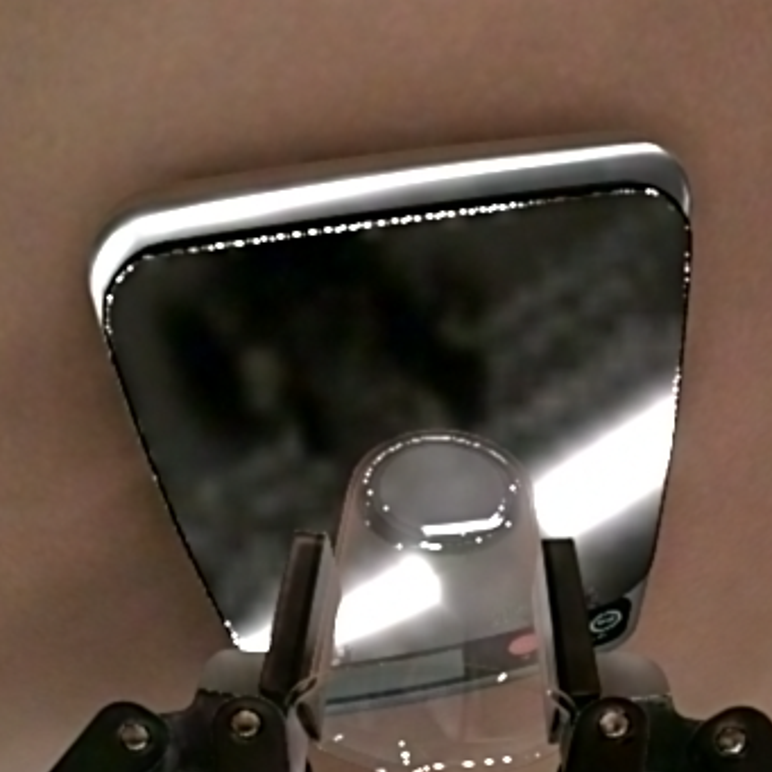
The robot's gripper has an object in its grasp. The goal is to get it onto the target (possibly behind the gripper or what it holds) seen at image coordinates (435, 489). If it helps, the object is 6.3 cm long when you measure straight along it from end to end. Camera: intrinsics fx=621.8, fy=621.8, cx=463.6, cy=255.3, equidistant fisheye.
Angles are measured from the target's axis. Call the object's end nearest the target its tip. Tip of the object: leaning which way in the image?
Right

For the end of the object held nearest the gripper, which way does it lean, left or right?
left

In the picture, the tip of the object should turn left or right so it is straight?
left

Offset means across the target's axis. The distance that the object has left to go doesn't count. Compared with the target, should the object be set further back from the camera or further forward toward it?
Further back
